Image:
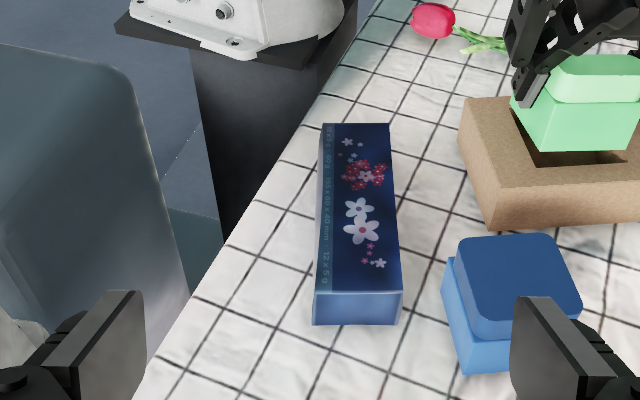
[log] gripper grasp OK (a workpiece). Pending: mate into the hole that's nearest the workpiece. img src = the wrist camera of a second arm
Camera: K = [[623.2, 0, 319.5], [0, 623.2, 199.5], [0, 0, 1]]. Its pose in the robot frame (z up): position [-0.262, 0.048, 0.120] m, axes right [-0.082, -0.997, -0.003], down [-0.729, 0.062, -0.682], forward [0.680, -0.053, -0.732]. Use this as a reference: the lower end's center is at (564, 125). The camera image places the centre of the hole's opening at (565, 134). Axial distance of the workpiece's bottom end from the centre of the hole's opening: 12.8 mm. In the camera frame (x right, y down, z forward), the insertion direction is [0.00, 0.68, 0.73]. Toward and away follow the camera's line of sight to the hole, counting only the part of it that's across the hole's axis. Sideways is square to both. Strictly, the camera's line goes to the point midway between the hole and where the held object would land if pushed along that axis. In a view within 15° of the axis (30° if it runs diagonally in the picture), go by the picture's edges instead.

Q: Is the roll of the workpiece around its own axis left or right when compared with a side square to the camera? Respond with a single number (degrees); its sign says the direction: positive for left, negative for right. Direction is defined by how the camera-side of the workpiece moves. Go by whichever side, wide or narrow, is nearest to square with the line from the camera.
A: -32
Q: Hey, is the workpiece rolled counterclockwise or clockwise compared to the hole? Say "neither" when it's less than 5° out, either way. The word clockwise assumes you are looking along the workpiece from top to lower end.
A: neither
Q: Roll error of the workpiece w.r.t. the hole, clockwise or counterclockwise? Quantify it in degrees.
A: counterclockwise, 1°
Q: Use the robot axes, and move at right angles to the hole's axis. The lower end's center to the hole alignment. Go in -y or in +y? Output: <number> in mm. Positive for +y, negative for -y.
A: -6.3
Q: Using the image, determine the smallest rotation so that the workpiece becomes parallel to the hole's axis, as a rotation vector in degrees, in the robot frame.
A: [-3, -6, 0]
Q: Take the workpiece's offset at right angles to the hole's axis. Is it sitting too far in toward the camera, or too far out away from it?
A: Too far in toward the camera
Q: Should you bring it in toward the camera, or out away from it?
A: Out away from it
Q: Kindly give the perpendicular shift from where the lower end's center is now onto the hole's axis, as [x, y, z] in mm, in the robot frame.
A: [5.0, -6.3, 0.0]
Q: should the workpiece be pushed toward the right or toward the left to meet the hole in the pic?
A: toward the right
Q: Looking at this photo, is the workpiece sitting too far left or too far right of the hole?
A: It's sitting too far left.
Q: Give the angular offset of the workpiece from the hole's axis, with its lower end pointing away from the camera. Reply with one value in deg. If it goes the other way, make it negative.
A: -7
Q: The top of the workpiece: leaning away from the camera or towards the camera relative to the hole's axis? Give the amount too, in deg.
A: away, 7°
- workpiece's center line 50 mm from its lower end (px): (587, 62)
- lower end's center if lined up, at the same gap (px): (570, 120)
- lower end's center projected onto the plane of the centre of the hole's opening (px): (559, 138)
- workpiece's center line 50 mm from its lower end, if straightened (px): (586, 67)
